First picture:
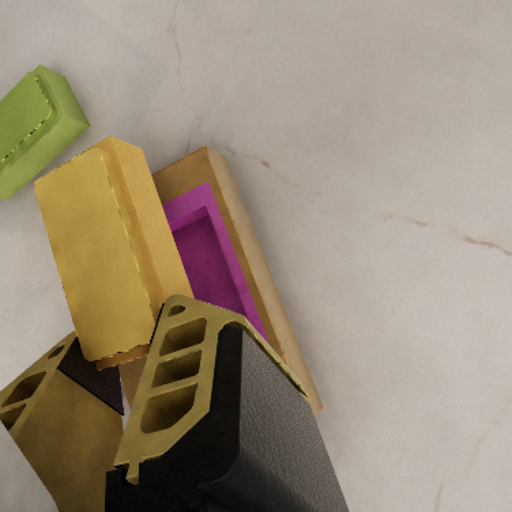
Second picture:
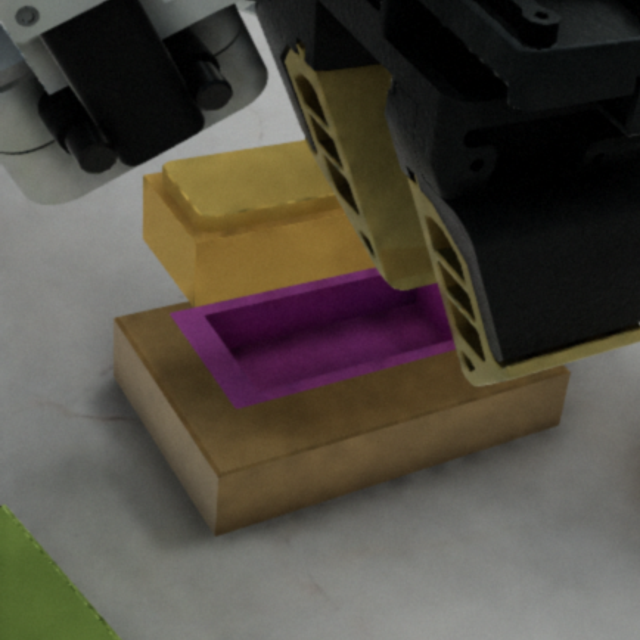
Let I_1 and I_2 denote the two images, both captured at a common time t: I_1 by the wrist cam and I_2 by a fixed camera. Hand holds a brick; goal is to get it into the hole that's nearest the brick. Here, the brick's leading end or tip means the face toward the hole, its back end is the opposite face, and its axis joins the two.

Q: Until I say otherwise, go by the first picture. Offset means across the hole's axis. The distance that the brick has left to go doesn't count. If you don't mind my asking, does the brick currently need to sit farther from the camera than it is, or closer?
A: closer
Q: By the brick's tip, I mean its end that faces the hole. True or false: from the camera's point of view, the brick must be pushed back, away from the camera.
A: False
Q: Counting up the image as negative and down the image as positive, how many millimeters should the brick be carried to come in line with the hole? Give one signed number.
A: +18.3 mm
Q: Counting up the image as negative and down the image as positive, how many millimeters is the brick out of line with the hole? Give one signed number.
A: -18.3 mm
